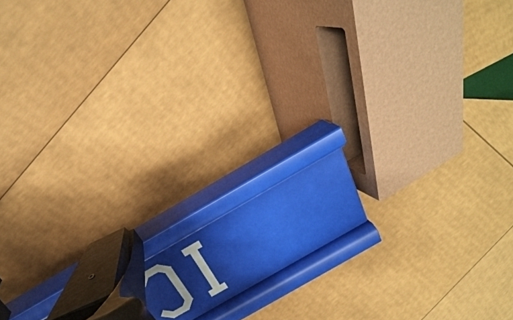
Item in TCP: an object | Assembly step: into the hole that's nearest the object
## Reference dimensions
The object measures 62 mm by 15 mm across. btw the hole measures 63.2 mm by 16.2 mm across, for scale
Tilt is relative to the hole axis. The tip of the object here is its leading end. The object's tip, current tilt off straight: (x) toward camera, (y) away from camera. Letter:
x
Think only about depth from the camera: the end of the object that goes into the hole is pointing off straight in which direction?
Toward the camera
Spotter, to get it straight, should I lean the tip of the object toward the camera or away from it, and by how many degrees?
Away from the camera, 11.1°
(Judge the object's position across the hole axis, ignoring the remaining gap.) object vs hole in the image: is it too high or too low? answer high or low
low
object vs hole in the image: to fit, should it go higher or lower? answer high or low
high
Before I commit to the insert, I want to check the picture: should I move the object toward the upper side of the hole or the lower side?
Move it toward the upper side in the picture.
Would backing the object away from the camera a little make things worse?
Yes
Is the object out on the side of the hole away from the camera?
Yes
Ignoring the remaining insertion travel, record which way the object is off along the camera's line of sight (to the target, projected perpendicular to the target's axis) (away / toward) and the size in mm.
Away, 17 mm
